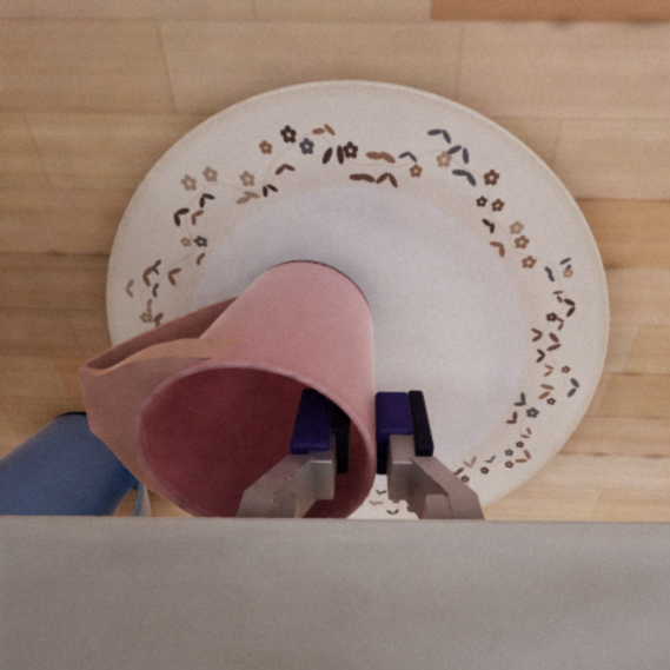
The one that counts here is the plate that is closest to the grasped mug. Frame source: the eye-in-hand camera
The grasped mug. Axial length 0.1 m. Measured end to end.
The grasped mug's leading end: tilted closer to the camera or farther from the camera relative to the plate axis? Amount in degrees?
2 degrees closer

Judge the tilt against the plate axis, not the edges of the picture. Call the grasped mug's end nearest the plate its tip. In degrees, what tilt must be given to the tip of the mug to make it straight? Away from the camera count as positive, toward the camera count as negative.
+2°

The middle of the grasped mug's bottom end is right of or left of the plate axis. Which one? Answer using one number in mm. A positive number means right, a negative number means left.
-31.6

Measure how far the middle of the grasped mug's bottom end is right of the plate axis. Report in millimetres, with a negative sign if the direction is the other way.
-31.6

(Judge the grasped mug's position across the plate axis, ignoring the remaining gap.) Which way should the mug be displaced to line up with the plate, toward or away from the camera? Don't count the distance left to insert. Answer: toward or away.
away

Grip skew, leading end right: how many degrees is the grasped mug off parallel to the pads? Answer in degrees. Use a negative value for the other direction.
3

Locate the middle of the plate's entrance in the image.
[355, 375]

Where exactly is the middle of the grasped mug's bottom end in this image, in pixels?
[308, 322]

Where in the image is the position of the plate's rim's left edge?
[115, 309]

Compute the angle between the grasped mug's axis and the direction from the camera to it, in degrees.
28

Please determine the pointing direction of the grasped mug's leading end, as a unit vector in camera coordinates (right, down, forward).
[0.02, -0.55, 0.83]

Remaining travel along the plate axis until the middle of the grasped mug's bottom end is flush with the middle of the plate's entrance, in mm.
3.7 mm

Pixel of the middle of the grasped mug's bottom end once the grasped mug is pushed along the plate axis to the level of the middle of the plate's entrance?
[310, 319]

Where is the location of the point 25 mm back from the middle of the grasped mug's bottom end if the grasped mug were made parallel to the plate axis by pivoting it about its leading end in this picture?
[299, 344]
